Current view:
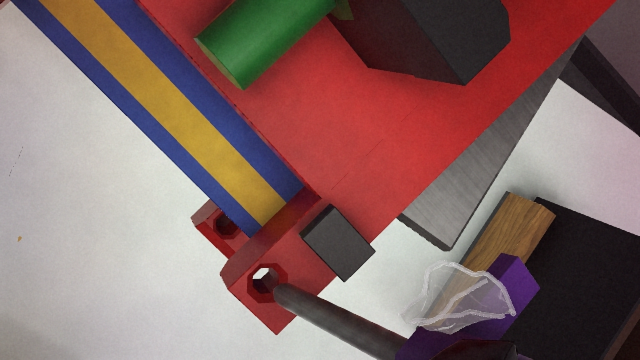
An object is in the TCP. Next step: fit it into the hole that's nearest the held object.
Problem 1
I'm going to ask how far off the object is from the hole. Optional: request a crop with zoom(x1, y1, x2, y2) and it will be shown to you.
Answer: zoom(220, 220, 360, 360)
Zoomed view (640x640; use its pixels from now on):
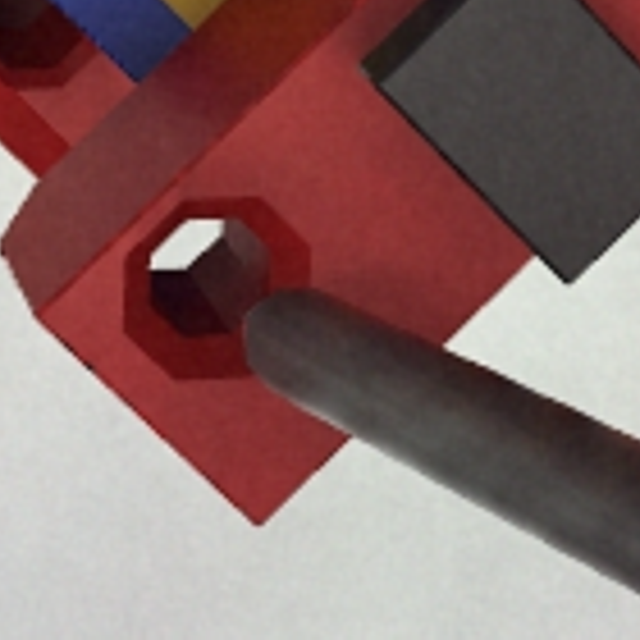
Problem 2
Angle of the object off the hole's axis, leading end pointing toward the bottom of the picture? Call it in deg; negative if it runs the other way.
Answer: 7
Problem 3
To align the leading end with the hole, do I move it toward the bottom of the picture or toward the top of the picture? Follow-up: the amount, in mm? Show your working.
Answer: Leading end at (259, 322), hole at (217, 289)
Gap along the axis ≈ 1.8 mm
Pushed straight in, it lands at (252, 311)
Its miss has a component of 25.7 px toward the bottom of the picture
Scale that way ≈ 15.79 px/mm
Offset = 25.7 / 15.79 = 1.6 mm
Answer: 1.6 mm up
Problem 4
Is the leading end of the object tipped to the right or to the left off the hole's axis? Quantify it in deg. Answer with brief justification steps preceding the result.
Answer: Leading end at (259, 322)
30 mm back along its center line: (499, 444)
If it were straight, that would be at (406, 531)
The difference has a component of 97.8 px to the right
At about 18.88 px/mm, that's 97.8 / 18.88 = 5.2 mm
Its back end leans asin(5.2 / 30) = 10° that way, so its leading end points to the left
Answer: 10 degrees left
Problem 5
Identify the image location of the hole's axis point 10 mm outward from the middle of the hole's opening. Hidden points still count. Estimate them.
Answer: (259, 349)
